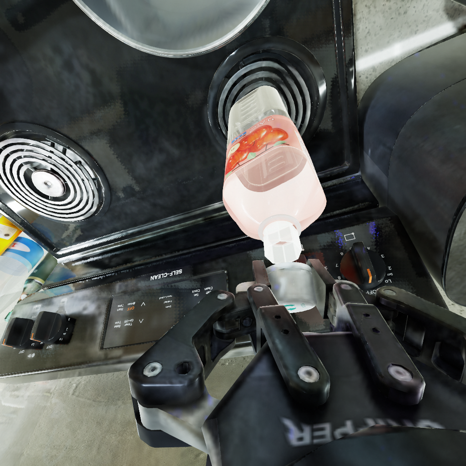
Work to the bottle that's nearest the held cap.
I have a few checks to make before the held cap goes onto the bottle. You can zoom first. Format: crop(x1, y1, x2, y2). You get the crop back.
crop(230, 220, 350, 340)
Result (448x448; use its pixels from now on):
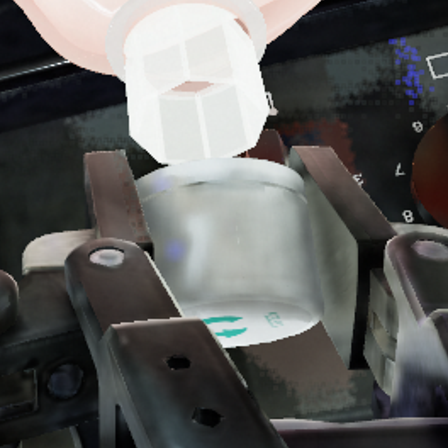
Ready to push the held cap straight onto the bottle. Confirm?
No. Tilt the held cap's back end 15 degrees to the near side, pivoting on its leading end. Then slide it straight on.
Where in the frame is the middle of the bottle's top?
(198, 123)
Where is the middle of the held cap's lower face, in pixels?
(212, 193)
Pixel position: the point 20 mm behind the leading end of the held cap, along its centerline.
(228, 306)
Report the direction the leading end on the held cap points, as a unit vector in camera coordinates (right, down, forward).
[-0.02, -0.85, 0.53]
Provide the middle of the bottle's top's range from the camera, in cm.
18.0 cm
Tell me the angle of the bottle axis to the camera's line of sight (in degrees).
48 degrees
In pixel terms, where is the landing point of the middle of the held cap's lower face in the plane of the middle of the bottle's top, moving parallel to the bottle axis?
(199, 122)
